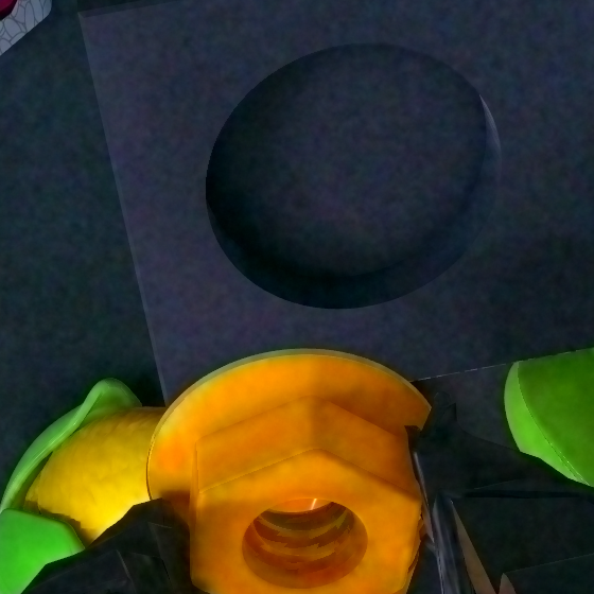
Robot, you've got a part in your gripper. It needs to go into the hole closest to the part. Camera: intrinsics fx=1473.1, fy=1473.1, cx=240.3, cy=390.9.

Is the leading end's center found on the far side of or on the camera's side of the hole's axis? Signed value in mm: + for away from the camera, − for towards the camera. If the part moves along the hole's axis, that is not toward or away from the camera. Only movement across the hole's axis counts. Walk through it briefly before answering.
Leading end at (295, 467), hole at (354, 184)
Gap along the axis ≈ 27.3 mm
Pushed straight in, it lands at (266, 333)
Its miss has a component of 119.8 px away from the camera
Scale that way ≈ 6.7 px/mm
Offset = 119.8 / 6.7 = 17.9 mm
Answer: +17.9
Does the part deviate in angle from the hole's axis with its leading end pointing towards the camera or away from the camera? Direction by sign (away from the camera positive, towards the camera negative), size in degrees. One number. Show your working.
Leading end at (295, 467)
10 mm back along its center line: (303, 528)
If it were straight, that would be at (308, 526)
The difference has a component of 1.1 px away from the camera
At about 6.73 px/mm, that's 1.1 / 6.73 = 0.2 mm
Its back end leans asin(0.2 / 10) = 1° that way, so its leading end points towards the camera
Answer: -1
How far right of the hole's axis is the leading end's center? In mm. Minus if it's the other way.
-15.7
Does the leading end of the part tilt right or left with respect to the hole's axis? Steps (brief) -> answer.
Leading end at (295, 467)
10 mm back along its center line: (303, 528)
If it were straight, that would be at (308, 526)
The difference has a component of 6.2 px left
At about 9.12 px/mm, that's 6.2 / 9.12 = 0.7 mm
Its back end leans asin(0.7 / 10) = 4° that way, so its leading end points right
Answer: right
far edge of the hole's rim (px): (383, 302)
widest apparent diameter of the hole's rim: 301 px
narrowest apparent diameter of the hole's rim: 258 px
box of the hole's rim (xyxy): [206, 43, 501, 308]
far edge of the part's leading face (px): (328, 568)
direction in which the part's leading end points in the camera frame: [-0.05, -0.63, 0.78]
